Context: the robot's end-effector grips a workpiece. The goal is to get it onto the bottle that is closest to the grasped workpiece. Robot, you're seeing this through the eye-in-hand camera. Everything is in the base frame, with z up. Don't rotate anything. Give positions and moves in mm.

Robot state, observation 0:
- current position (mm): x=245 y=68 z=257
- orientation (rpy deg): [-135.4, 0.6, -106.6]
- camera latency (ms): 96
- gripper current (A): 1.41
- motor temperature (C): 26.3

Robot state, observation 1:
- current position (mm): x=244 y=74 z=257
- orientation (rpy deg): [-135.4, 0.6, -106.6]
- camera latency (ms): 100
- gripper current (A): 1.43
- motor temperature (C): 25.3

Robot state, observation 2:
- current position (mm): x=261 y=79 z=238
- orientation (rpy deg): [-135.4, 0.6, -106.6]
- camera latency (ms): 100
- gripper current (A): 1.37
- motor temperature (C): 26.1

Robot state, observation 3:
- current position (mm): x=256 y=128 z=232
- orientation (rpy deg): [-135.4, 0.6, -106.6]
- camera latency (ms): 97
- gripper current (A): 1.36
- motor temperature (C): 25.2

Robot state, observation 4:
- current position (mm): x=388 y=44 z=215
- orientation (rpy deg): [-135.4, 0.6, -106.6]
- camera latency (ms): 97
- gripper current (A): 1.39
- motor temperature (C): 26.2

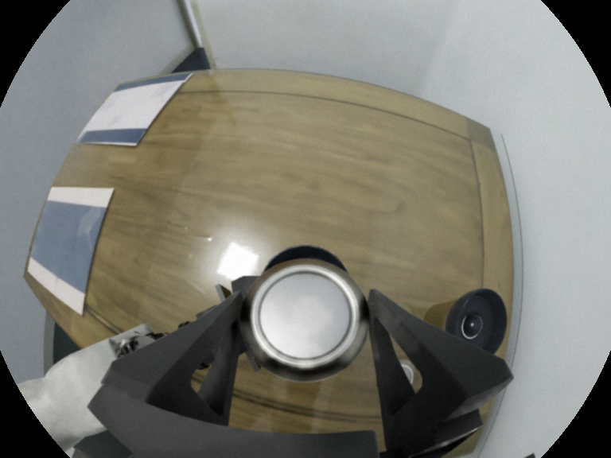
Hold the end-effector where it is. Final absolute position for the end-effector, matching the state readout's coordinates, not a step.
x=388 y=44 z=215
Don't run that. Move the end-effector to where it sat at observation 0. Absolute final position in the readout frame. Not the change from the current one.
x=245 y=68 z=257
